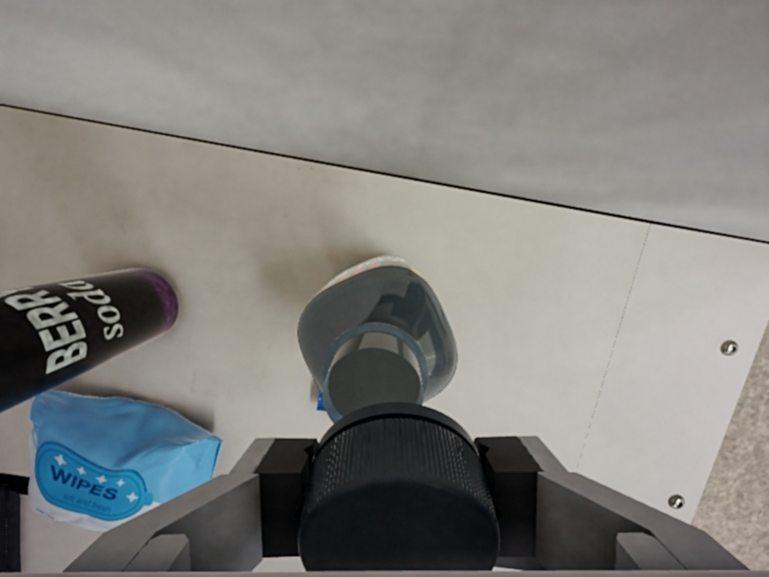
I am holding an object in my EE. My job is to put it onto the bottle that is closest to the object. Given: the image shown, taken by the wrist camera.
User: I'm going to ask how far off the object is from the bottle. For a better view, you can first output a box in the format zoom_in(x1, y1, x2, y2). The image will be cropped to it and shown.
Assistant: zoom_in(180, 247, 510, 577)
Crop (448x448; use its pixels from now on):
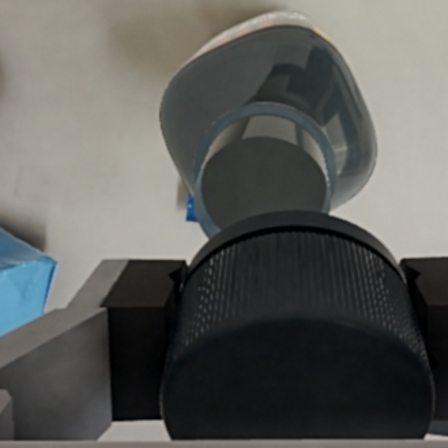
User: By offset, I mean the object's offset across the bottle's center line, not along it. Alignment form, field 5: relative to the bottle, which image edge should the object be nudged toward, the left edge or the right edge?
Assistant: Left edge
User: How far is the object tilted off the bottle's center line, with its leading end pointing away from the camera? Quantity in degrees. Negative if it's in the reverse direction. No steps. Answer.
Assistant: -10
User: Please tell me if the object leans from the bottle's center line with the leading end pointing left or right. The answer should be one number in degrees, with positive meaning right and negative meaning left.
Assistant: -1
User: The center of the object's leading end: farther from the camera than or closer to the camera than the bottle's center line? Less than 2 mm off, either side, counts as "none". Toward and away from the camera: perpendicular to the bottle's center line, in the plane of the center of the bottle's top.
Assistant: farther
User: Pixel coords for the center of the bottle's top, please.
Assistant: (262, 202)
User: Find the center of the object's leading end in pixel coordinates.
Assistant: (293, 302)
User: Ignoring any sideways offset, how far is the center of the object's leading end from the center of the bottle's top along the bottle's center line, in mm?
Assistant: 31.1 mm
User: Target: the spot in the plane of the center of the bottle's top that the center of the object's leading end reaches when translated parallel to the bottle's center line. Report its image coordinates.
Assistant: (291, 213)
